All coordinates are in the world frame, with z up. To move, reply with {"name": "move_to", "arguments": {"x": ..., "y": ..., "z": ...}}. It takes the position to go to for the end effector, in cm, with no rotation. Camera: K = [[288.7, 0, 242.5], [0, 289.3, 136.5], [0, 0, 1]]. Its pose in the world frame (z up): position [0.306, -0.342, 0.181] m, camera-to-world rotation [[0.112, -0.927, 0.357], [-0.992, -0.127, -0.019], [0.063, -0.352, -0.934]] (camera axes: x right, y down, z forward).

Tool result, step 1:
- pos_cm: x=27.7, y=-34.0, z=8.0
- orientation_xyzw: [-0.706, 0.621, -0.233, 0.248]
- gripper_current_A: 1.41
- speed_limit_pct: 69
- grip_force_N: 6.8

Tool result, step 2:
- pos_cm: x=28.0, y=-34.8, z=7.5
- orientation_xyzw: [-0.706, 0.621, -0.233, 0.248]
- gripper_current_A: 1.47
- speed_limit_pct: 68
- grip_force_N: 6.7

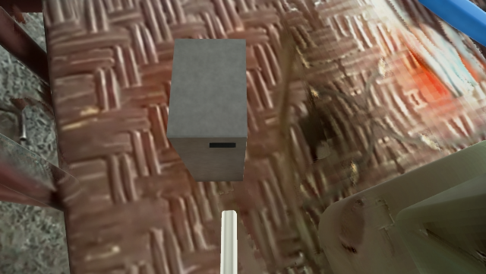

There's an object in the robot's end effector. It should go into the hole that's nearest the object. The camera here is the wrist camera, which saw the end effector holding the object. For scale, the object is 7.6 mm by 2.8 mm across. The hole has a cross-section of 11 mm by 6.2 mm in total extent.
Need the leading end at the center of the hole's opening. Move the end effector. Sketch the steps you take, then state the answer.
Now at x=28.0, y=-34.8, z=7.5
Move by x=2.5, y=0.6, z=0.6
x: 28.0 + 2.5 = 30.5
y: -34.8 + 0.6 = -34.2
z: 7.5 + 0.6 = 8.1
Answer: {"name": "move_to", "arguments": {"x": 30.5, "y": -34.2, "z": 8.1}}
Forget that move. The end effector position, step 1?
x=27.7, y=-34.0, z=8.0
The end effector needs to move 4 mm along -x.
{"name": "move_to", "arguments": {"x": 27.6, "y": -34.8, "z": 7.5}}
